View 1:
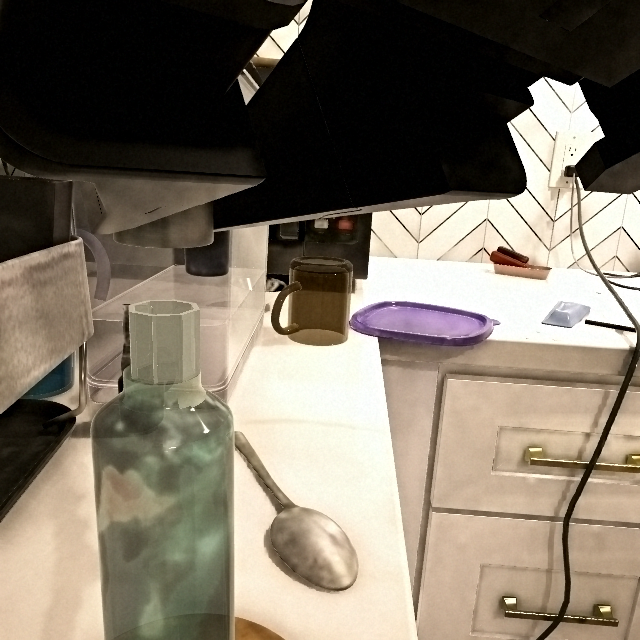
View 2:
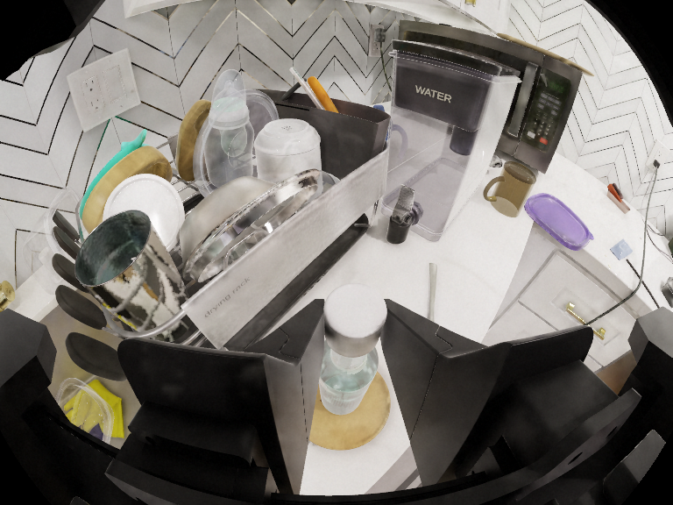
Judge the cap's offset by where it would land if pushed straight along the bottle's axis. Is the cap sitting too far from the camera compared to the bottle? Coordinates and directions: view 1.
No
